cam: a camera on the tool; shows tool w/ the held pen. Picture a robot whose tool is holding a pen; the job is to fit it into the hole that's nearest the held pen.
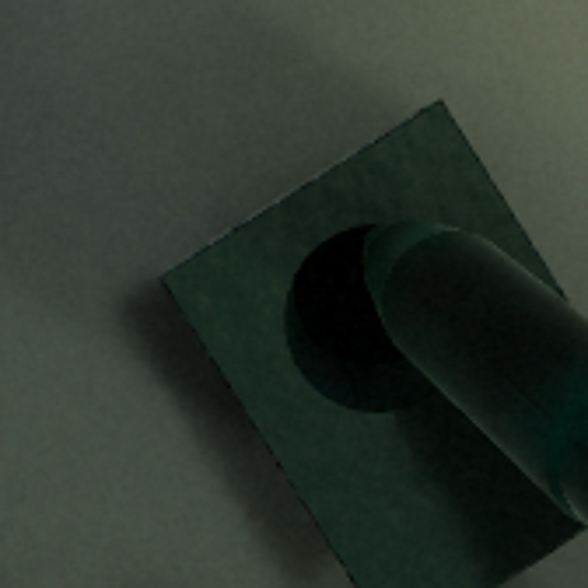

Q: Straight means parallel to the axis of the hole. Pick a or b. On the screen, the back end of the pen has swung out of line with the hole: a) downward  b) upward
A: a
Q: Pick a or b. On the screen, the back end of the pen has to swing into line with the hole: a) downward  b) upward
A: b
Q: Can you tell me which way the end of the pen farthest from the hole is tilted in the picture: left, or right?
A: Right
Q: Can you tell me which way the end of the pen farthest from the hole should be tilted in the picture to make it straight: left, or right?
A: Left
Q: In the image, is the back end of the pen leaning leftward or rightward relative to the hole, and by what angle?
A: Rightward, 19°
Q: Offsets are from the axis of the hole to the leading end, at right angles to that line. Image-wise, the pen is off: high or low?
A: High
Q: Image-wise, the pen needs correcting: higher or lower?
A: Lower
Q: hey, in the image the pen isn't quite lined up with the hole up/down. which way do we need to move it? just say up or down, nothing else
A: down
